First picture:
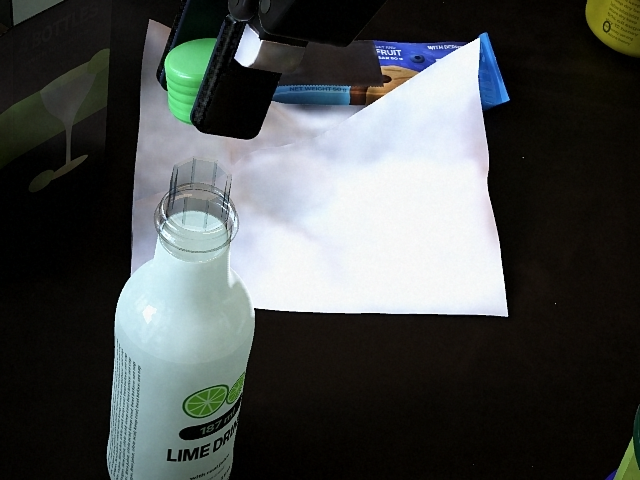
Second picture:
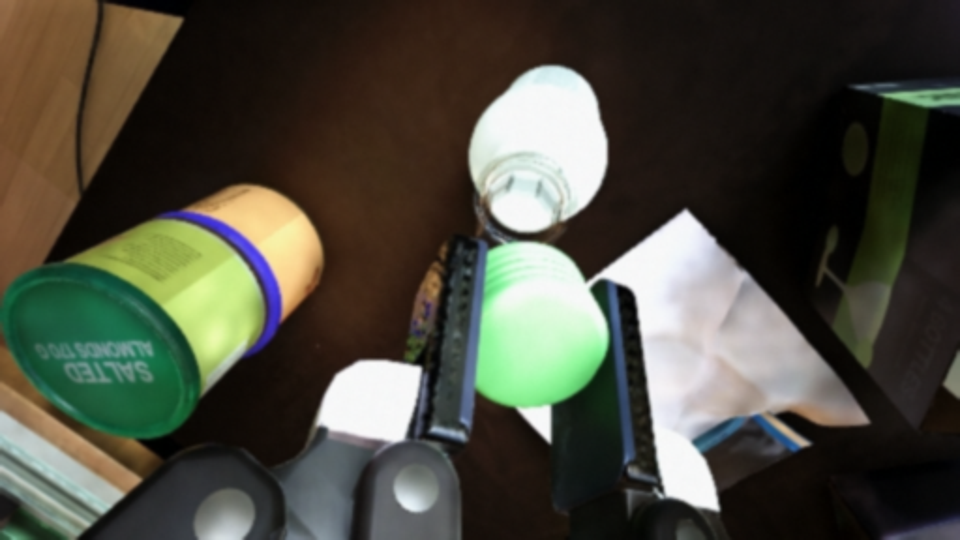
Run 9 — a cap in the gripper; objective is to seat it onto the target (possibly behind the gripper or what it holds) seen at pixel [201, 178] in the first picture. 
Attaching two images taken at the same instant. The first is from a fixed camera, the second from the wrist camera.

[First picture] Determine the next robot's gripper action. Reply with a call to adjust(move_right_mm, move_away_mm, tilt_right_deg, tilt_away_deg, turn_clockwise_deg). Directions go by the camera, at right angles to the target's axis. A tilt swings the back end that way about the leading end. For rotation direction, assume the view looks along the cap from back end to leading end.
adjust(-0.1, -5.2, 10, -11, 0)
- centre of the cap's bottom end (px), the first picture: (210, 105)
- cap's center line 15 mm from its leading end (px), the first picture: (205, 63)
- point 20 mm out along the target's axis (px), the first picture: (206, 132)
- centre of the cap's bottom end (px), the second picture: (518, 299)
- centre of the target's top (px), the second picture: (516, 229)
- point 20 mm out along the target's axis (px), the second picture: (505, 264)
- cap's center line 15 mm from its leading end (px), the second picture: (532, 343)
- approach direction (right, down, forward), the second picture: [0.17, -0.43, 0.88]
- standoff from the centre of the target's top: 2.67 cm
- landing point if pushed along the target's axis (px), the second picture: (530, 245)
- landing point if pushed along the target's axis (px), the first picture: (203, 166)
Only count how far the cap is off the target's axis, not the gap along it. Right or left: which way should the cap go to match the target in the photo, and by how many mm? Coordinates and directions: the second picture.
Left, 4.1 mm
